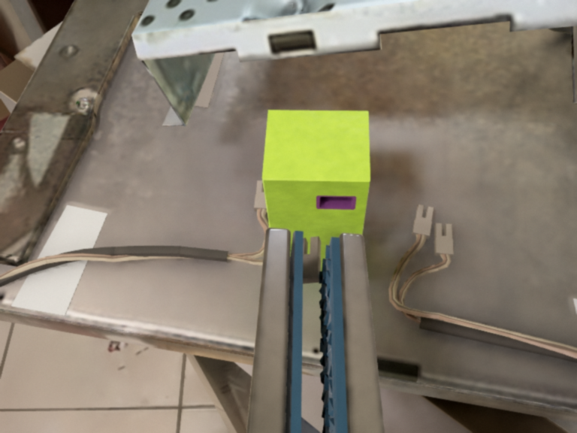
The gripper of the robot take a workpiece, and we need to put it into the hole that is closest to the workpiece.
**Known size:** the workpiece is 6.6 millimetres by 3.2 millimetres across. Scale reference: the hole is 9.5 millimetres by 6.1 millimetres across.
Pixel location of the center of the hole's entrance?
(336, 202)
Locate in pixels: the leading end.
(309, 239)
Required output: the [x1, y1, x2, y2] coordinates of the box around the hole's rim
[319, 196, 353, 208]
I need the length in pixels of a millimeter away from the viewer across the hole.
1.8
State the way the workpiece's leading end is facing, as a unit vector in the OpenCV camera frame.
[0.06, -0.82, 0.58]
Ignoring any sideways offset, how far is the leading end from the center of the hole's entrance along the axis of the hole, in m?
0.0125 m
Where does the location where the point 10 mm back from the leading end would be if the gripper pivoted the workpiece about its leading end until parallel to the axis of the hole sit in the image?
(308, 272)
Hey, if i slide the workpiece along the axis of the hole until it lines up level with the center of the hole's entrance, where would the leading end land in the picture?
(310, 202)
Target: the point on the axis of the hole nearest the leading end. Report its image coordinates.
(335, 240)
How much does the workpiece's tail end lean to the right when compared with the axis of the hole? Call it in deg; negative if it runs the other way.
0
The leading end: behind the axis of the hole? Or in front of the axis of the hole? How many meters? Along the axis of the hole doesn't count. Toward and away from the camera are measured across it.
Behind, 0.0001 m
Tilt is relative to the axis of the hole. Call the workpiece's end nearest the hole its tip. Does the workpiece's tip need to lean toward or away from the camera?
It needs to lean toward the camera.
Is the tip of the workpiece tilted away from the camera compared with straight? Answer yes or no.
yes
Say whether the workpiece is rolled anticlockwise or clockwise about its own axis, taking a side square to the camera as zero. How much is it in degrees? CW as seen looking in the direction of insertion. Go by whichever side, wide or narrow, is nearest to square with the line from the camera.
Anticlockwise, 16 degrees
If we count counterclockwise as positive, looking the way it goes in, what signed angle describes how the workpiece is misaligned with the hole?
14°
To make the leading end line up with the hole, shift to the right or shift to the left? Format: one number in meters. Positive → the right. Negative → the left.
0.0075
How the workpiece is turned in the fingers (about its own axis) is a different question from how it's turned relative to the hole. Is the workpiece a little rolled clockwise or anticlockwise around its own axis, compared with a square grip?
Anticlockwise
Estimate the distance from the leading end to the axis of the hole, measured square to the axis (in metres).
0.0075 m
